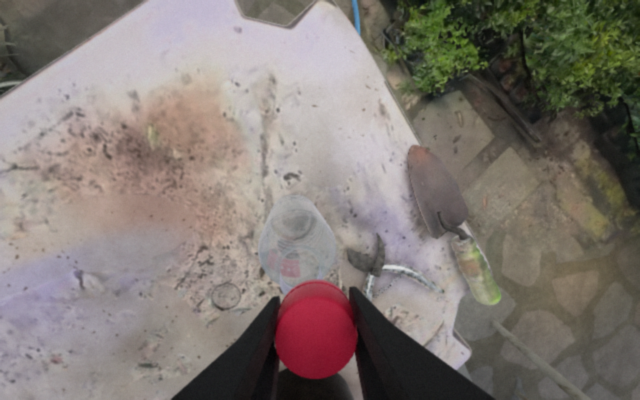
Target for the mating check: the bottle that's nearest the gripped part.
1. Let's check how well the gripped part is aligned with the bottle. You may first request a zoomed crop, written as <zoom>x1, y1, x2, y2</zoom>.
<zoom>250, 230, 390, 370</zoom>
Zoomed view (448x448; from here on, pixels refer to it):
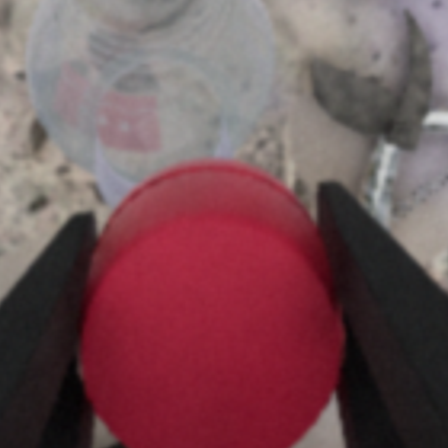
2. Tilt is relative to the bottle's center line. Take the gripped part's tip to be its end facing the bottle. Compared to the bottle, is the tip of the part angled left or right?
Right.
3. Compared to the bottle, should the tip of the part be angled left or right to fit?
Left.
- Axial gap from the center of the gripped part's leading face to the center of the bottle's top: 34 mm
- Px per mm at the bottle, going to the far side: 5.2
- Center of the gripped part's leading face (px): (210, 272)
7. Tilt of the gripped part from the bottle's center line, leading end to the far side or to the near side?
Far side
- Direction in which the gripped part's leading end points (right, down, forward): [-0.02, -0.02, 1.00]
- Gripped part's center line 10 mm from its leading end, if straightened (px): (219, 320)
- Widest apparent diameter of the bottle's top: 141 px
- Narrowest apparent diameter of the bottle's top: 130 px
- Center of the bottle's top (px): (164, 163)
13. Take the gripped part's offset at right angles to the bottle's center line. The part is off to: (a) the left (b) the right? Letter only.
b
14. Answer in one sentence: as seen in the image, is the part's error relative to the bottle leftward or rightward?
Its error is rightward.
